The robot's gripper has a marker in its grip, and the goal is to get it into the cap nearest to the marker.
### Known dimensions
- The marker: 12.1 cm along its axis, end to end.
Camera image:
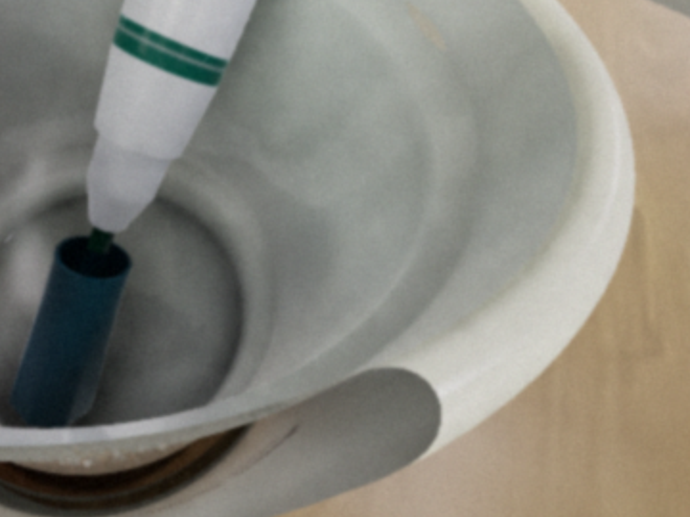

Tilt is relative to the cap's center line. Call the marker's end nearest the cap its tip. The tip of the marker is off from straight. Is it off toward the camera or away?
away
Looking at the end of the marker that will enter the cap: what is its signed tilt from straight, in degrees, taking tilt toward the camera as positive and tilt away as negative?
-2°
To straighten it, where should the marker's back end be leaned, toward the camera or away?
It should be leaned away from the camera.
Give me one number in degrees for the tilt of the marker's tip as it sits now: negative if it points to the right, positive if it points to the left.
+3°
